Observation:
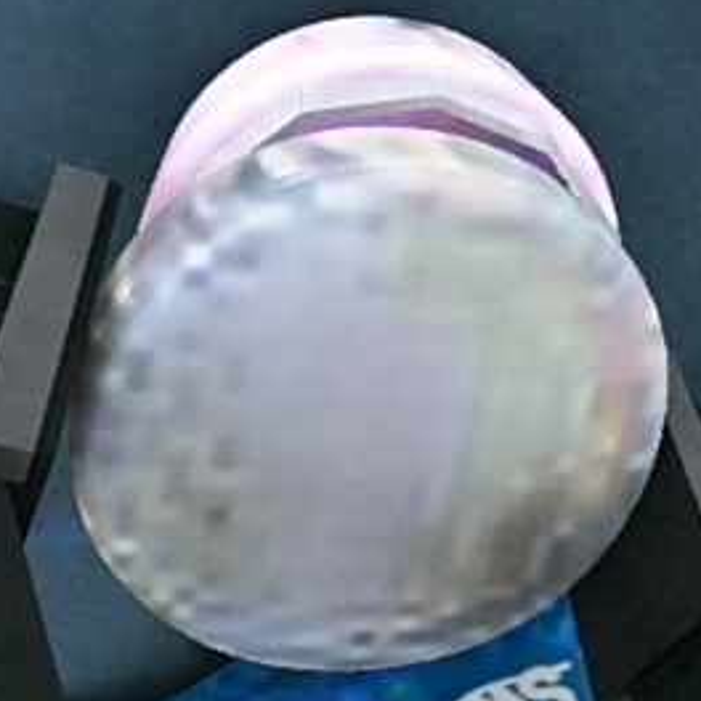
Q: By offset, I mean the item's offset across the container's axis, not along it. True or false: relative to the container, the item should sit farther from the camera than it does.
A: False
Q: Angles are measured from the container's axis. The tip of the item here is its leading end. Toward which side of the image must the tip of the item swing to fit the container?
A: Right
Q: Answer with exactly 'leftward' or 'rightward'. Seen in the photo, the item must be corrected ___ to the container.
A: rightward
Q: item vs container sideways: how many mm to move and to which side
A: 5 mm, right
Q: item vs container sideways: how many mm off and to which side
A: 5 mm, left
